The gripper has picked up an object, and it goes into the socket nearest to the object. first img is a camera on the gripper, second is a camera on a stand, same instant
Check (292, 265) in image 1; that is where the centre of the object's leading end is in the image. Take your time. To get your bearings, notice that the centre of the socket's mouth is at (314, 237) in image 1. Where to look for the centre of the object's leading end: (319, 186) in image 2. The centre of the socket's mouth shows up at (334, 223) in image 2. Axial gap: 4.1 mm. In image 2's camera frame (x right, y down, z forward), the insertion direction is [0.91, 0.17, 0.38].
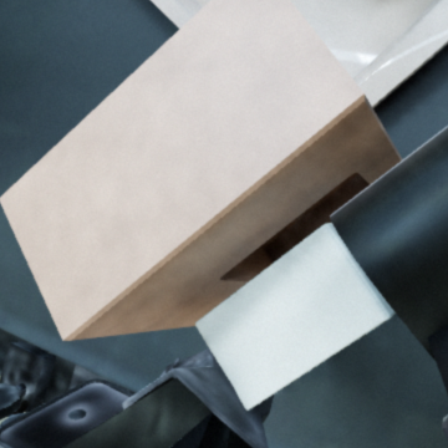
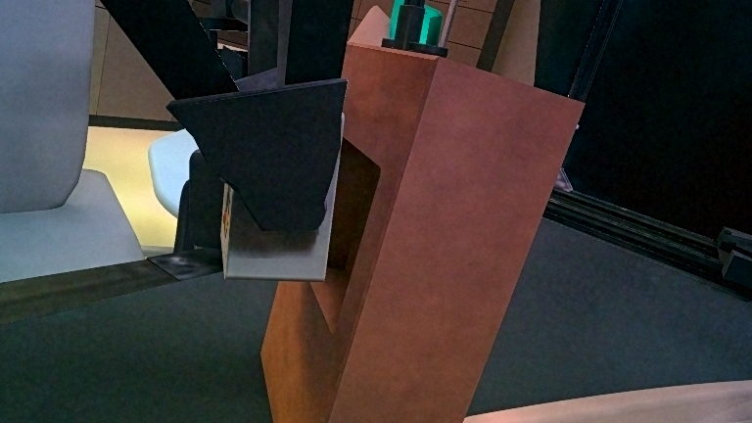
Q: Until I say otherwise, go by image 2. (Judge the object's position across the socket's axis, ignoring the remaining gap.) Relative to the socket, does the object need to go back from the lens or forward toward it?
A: Forward toward the lens, 4.8 mm.
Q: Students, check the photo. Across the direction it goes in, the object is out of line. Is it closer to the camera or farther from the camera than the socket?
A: Farther
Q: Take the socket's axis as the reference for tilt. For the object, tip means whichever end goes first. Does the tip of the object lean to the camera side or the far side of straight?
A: It leans to the camera side, by 3.2°.
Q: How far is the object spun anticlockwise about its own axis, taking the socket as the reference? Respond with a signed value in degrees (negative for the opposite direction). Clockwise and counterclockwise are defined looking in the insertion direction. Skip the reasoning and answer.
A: +6.9
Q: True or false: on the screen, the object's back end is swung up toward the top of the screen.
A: False
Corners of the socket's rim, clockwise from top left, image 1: (217, 280), (356, 171), (390, 204), (286, 283)
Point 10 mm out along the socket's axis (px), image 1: (336, 270)
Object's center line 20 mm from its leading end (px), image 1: (339, 337)
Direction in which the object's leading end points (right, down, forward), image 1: [-0.55, -0.82, 0.16]
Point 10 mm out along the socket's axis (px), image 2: (294, 217)
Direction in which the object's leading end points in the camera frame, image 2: [0.94, 0.07, 0.32]
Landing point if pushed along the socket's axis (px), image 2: (334, 189)
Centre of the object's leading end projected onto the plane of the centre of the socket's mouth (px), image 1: (283, 251)
